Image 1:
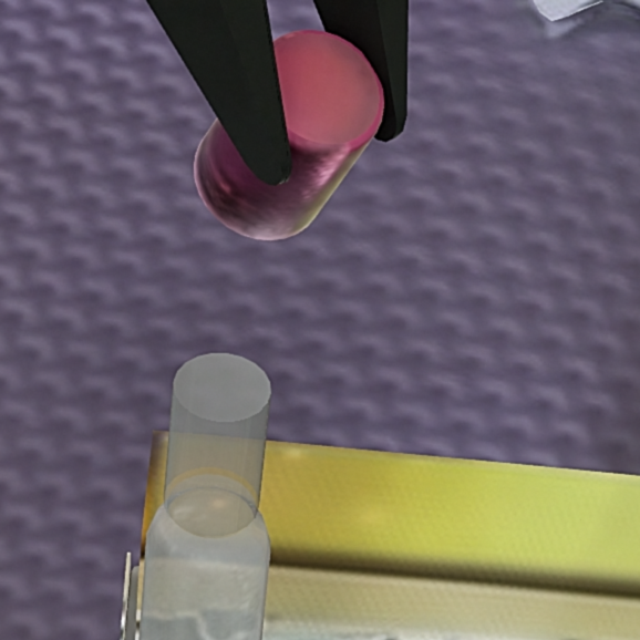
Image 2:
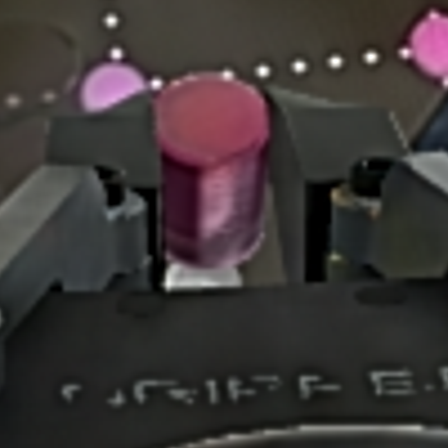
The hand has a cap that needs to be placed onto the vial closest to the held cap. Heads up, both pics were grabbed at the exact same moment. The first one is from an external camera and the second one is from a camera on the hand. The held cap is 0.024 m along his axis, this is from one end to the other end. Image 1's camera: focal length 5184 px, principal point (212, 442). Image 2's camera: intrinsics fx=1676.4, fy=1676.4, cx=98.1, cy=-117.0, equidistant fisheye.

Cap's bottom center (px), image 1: (258, 178)
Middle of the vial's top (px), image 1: (222, 387)
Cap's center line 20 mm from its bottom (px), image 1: (311, 103)
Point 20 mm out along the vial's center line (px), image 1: (233, 273)
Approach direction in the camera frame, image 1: [-0.07, 0.70, 0.71]
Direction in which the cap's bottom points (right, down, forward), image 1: [-0.31, 0.41, 0.86]
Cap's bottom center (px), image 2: (205, 224)
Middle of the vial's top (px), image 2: (202, 286)
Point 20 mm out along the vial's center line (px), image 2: (210, 257)
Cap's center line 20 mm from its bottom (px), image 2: (209, 132)
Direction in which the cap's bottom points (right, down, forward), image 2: [0.02, 0.77, 0.64]
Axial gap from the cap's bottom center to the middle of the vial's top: 35.9 mm
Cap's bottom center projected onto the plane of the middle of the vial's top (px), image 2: (191, 281)
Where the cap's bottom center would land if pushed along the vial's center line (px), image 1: (237, 386)
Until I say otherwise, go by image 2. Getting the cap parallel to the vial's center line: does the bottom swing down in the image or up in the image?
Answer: Up
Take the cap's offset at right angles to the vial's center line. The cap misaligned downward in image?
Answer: No
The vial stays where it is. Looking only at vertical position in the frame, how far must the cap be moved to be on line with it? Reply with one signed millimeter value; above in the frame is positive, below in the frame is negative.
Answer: -0.9 mm
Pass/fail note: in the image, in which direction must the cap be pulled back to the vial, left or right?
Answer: Right
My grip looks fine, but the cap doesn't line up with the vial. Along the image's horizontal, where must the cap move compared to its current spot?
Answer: To the right of it.
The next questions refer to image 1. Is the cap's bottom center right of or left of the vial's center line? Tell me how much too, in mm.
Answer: Right, 2.0 mm
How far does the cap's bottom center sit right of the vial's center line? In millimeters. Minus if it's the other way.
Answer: 2.0
